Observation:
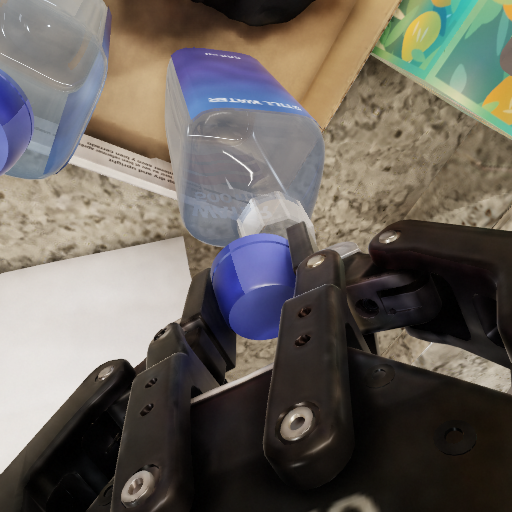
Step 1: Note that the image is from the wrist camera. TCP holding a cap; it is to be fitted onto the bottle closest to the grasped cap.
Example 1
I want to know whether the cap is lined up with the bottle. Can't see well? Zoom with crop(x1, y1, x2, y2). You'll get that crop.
crop(130, 110, 380, 360)
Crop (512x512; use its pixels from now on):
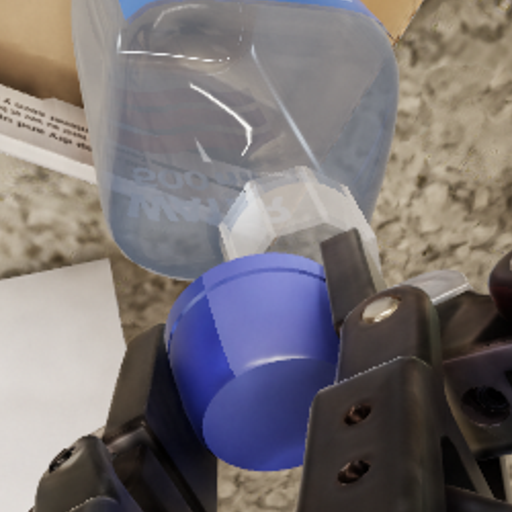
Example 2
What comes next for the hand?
Swing the cap's rear end 2° to the right and 4° toward the viewer, pivoting on its leading end. Shift the cap 11.1 mm to the right and 1.8 mm toward the viewer. Then push it straight on.
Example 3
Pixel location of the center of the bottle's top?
(311, 281)
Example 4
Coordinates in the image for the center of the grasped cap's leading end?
(257, 323)
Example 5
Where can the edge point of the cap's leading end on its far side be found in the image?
(282, 382)
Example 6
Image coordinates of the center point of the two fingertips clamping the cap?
(268, 331)
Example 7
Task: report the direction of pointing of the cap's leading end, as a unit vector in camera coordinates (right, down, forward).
[-0.19, -0.64, 0.74]
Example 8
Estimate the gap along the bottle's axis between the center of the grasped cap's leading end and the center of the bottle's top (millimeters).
3.3 mm
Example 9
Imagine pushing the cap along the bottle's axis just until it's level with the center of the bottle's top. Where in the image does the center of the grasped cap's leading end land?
(253, 312)
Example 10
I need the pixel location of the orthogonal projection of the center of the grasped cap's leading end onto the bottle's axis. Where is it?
(316, 292)
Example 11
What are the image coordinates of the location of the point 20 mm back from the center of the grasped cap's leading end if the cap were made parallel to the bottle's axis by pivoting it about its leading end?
(284, 403)
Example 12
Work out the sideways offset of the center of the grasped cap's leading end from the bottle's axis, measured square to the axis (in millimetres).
11.3 mm
